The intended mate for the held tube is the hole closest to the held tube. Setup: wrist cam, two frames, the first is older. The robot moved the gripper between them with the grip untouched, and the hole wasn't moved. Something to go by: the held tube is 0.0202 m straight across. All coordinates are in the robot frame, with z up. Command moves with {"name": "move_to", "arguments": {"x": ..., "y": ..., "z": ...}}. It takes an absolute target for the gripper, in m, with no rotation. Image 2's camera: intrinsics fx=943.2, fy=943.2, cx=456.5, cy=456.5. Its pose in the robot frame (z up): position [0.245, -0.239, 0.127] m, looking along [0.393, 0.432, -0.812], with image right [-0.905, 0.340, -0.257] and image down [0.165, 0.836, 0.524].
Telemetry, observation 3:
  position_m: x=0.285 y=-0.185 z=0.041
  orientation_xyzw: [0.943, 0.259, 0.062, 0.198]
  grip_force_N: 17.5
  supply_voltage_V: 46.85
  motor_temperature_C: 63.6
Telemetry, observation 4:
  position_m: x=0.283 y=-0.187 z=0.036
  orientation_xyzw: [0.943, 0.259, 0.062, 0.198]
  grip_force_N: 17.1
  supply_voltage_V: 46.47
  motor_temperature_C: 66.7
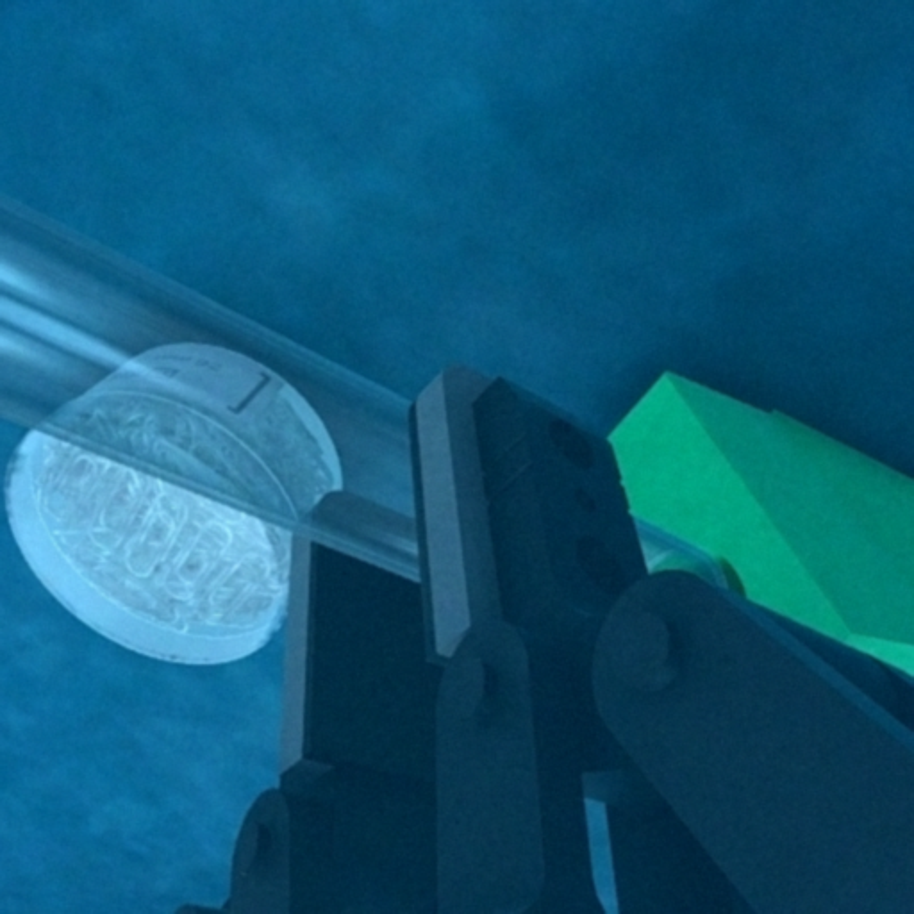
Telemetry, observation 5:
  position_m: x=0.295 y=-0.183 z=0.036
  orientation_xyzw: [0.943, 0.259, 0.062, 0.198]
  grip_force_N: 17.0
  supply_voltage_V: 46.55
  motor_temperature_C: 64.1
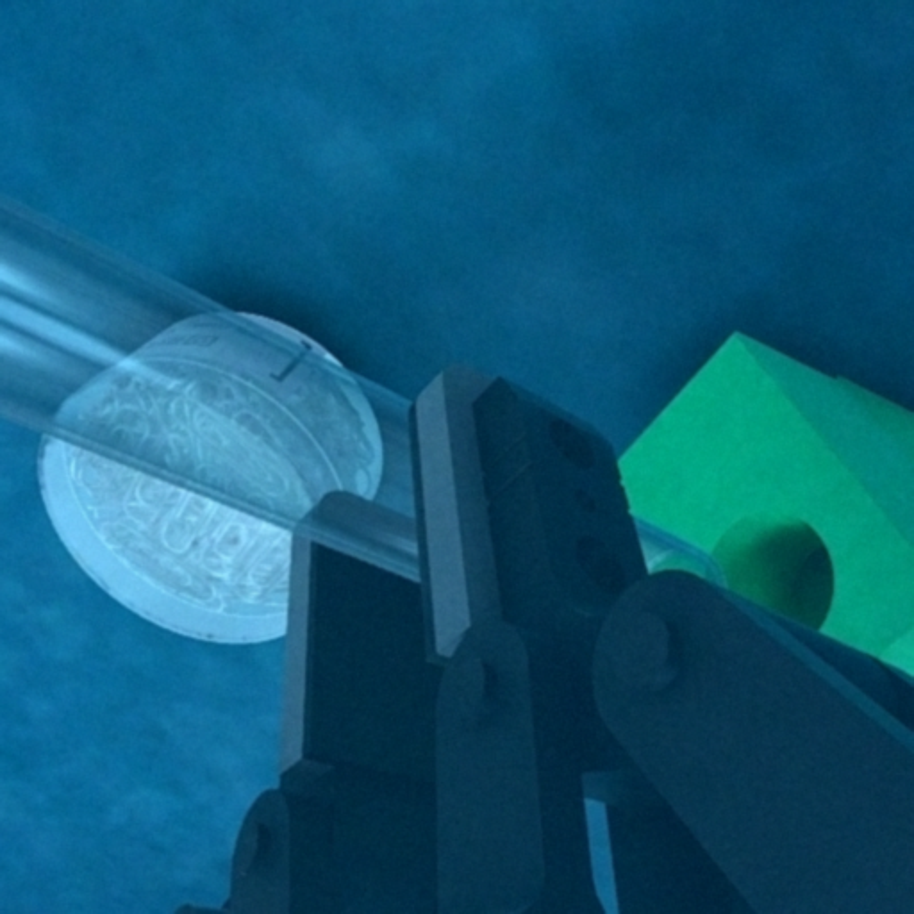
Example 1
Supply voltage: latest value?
46.55 V
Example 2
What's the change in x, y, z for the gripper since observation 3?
x=0.010 y=0.002 z=-0.005
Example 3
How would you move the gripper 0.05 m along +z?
{"name": "move_to", "arguments": {"x": 0.295, "y": -0.183, "z": 0.086}}
